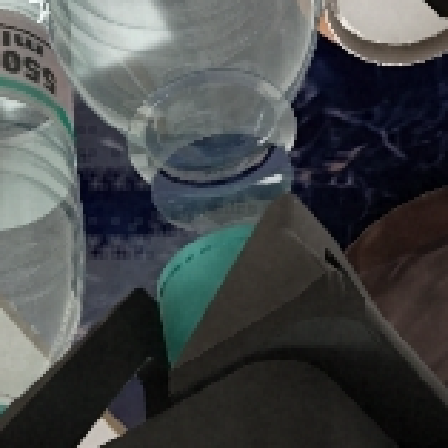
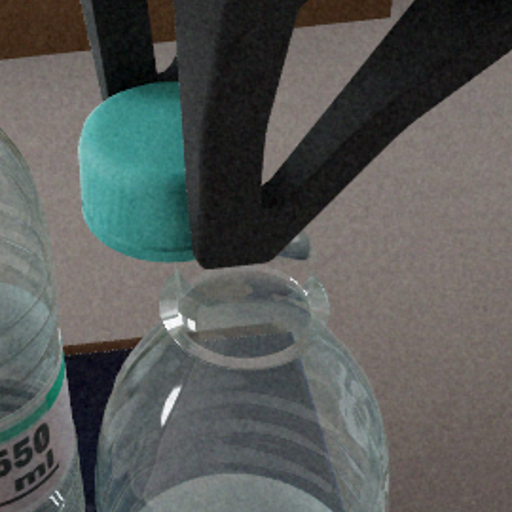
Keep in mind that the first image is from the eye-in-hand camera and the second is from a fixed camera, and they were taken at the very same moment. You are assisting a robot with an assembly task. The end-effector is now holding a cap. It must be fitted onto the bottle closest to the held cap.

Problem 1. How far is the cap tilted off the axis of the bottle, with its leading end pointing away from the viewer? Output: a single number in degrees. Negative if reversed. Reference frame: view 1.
1
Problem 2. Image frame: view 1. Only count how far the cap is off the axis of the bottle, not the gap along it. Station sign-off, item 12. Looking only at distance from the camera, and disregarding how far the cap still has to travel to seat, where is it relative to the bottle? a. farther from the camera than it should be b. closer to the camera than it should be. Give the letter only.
a
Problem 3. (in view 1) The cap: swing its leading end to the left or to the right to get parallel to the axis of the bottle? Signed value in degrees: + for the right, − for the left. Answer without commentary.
0
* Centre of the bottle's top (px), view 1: (212, 140)
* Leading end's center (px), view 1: (242, 282)
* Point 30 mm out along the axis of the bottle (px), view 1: (239, 262)
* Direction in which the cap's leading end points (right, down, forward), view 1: [-0.18, -0.71, 0.68]
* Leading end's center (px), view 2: (170, 203)
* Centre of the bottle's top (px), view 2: (243, 301)
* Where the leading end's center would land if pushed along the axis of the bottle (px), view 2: (174, 300)
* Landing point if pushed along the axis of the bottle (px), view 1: (221, 187)
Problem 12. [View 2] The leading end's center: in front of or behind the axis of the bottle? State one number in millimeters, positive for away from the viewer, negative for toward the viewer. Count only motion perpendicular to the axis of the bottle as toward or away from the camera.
0.5
